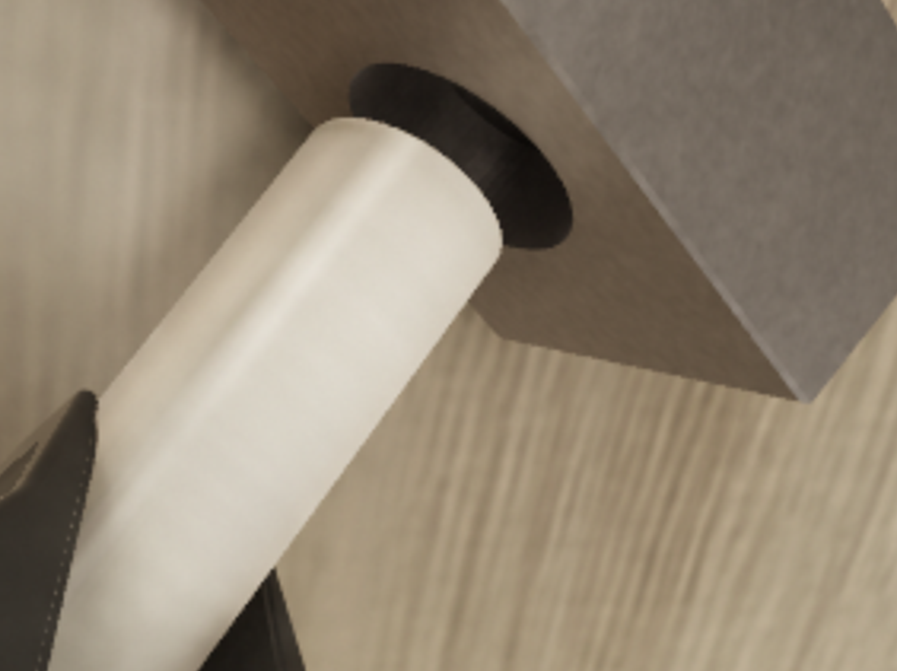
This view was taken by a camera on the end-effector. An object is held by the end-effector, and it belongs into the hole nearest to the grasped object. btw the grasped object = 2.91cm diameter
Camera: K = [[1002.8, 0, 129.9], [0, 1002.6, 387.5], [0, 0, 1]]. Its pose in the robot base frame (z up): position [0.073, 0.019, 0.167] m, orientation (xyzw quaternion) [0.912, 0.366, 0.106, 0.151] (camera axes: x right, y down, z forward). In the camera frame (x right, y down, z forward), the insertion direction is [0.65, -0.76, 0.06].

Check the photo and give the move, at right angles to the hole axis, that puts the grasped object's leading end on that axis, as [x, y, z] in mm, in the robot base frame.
[-0.9, 2.0, 7.2]
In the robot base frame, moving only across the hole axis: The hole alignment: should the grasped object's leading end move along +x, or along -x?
-x
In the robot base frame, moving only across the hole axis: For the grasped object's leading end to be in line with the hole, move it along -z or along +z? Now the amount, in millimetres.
+z, 7.2 mm
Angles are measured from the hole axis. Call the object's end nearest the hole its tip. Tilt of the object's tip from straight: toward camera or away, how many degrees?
Away, 6.9°
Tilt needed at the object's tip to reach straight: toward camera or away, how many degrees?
Toward, 6.9°
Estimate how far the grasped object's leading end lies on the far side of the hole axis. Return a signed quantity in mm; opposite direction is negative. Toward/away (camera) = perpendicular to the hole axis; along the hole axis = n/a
+7.2
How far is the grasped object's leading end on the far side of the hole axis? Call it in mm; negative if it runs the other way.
+7.2
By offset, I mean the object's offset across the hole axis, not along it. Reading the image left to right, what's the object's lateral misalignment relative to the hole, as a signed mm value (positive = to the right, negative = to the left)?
-2.1 mm
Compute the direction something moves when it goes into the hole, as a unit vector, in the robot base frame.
[-0.01, 0.96, -0.27]
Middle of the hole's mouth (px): [454, 161]
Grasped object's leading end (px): [401, 198]
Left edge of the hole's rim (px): [351, 80]
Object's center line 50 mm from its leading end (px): [172, 498]
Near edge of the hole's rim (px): [498, 110]
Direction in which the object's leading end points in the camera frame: [0.61, -0.77, 0.19]
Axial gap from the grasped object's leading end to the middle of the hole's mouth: 5.2 mm
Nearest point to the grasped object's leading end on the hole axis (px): [428, 192]
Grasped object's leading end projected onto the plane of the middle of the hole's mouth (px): [425, 169]
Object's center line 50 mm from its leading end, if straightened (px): [156, 489]
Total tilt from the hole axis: 7.4°
